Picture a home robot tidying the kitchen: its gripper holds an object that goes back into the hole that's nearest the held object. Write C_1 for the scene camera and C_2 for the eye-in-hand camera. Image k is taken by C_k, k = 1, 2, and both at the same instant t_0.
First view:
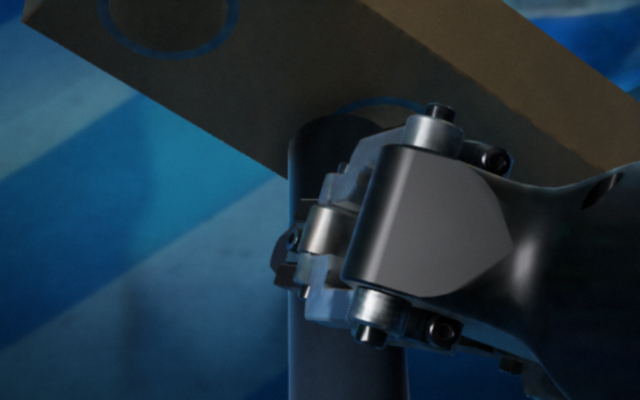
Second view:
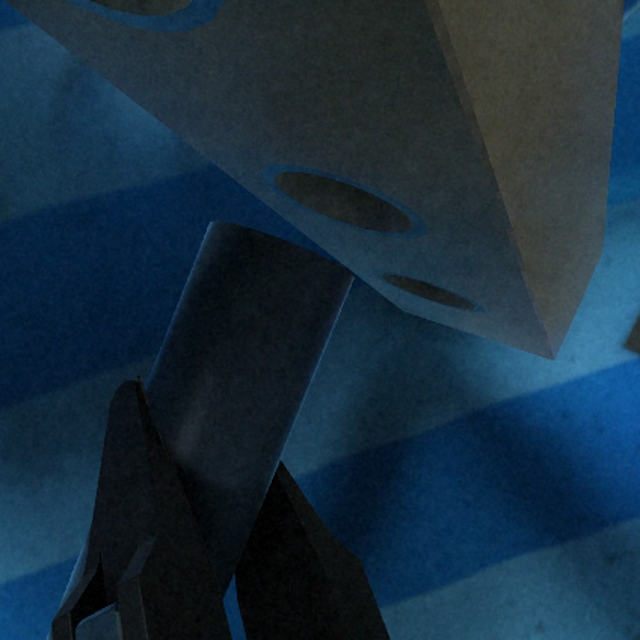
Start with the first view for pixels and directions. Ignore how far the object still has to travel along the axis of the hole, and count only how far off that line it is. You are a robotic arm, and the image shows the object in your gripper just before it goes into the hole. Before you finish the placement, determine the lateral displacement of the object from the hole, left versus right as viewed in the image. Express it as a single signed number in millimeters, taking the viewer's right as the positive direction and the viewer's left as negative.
-11 mm

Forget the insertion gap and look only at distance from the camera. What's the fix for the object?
Move it away from the camera.

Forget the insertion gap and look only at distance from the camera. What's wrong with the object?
Too close to the camera.
